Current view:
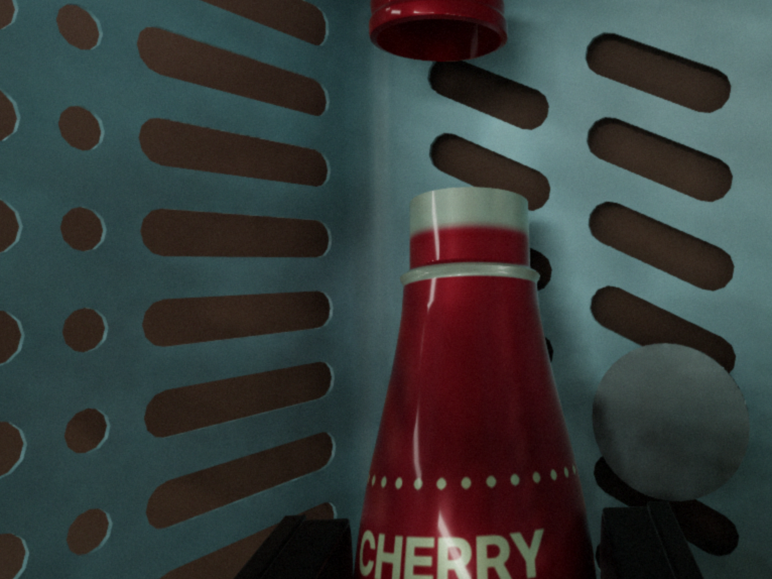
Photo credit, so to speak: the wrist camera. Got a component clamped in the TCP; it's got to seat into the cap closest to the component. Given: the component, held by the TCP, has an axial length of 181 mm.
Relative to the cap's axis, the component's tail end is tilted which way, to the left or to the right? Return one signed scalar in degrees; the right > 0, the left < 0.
-1
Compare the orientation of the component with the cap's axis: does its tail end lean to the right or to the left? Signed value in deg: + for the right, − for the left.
-1
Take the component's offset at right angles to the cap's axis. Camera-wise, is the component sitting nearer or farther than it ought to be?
farther
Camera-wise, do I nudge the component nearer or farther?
nearer
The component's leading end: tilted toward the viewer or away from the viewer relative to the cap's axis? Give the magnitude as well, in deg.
away, 10 degrees
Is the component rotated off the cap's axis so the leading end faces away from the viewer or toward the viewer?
away
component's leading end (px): [469, 204]
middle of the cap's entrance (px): [439, 41]
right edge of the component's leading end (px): [527, 204]
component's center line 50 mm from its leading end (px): [473, 413]
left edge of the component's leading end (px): [409, 205]
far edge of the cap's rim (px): [441, 60]
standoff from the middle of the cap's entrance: 39 mm
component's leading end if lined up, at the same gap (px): [446, 203]
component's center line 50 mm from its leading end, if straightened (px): [477, 409]
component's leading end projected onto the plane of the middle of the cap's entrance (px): [462, 47]
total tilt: 10 degrees
